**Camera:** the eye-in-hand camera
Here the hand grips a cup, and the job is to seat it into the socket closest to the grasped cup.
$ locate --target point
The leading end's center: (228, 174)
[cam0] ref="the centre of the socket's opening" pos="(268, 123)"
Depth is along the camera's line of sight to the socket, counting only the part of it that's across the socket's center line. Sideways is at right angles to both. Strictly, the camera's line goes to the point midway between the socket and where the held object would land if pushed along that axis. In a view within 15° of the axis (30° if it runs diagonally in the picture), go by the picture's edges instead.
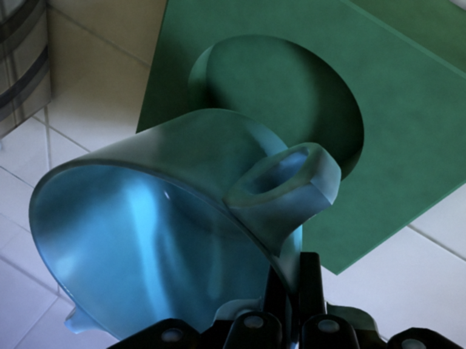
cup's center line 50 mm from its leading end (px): (175, 253)
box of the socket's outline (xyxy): [187, 34, 364, 193]
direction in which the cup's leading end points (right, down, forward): [0.37, -0.56, 0.74]
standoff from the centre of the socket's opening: 0.014 m
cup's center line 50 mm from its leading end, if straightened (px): (167, 261)
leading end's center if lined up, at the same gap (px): (254, 143)
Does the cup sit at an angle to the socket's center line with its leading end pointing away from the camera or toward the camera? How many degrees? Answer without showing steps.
away, 9 deg
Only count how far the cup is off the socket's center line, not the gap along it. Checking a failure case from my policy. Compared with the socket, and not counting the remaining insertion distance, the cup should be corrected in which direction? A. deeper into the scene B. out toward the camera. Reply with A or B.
B
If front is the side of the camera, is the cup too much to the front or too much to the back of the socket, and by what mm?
Too much to the back, 26 mm.
